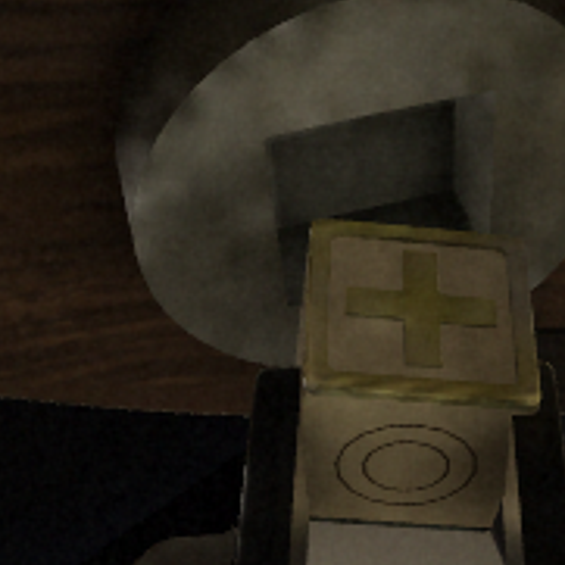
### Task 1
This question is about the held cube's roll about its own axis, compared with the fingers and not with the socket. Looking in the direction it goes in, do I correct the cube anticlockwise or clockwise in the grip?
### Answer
anticlockwise
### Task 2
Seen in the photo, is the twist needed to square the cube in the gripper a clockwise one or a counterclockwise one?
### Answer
It's a counterclockwise twist.
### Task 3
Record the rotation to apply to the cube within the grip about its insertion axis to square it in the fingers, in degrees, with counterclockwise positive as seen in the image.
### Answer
+8°
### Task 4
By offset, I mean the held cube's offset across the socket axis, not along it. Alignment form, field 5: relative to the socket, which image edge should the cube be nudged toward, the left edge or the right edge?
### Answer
Right edge
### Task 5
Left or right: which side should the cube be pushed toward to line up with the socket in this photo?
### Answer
right
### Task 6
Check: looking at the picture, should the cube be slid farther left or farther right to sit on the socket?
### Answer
Farther right
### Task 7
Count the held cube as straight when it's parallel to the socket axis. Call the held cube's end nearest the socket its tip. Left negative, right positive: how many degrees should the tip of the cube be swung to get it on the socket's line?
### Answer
-15°
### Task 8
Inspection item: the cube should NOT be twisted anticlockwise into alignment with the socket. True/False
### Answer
False
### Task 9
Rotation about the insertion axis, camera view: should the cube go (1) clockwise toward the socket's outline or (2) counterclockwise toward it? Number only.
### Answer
2
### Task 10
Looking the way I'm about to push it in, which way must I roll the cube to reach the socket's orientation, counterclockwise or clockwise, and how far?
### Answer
Counterclockwise, 9°.
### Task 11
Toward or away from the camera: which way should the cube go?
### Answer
Toward the camera
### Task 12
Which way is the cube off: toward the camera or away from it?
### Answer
Away from the camera, 10.1 mm.
